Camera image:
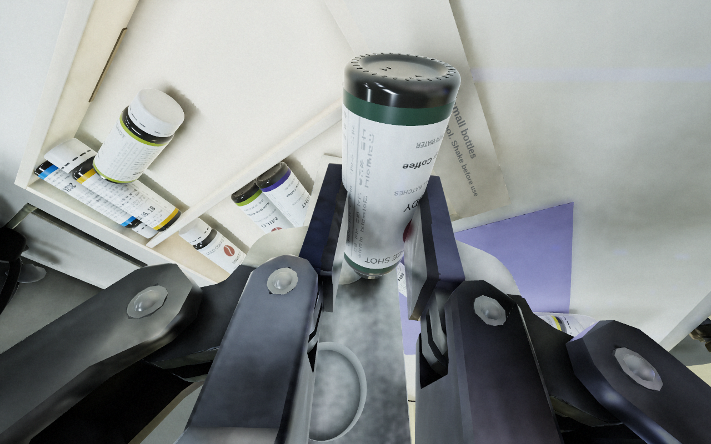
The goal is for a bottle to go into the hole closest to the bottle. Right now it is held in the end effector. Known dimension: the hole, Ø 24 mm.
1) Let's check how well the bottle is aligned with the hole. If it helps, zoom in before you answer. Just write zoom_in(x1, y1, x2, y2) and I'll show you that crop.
zoom_in(220, 40, 530, 350)
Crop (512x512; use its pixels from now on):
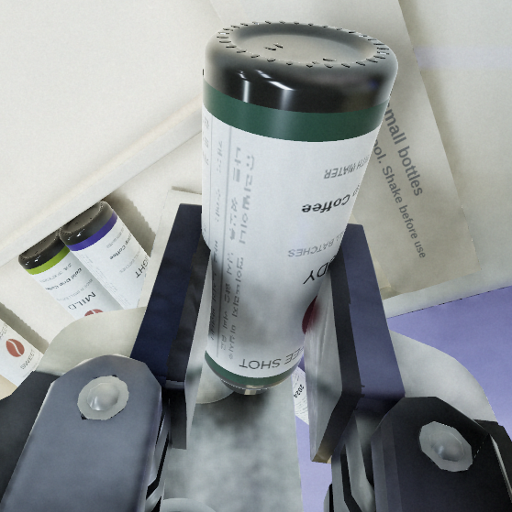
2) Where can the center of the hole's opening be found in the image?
(199, 360)
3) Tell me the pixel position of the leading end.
(247, 366)
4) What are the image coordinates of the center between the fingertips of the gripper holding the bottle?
(264, 252)
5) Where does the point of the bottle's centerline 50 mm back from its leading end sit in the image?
(277, 190)
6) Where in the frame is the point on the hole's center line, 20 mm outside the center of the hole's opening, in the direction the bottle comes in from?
(210, 311)
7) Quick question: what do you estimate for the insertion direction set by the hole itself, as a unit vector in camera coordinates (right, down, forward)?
[-0.17, 0.66, 0.73]
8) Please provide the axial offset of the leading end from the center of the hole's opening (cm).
0.31 cm
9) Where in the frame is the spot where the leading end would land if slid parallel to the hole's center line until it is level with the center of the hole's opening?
(245, 372)
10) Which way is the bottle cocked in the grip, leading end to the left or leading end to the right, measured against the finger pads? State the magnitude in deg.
0 deg
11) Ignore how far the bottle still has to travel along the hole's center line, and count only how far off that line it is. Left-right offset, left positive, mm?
-12.3 mm
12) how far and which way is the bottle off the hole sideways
12.3 mm right
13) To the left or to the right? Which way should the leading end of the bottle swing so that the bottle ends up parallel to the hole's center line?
Left
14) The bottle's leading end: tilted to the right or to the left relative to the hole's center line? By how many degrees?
Right, 7 deg
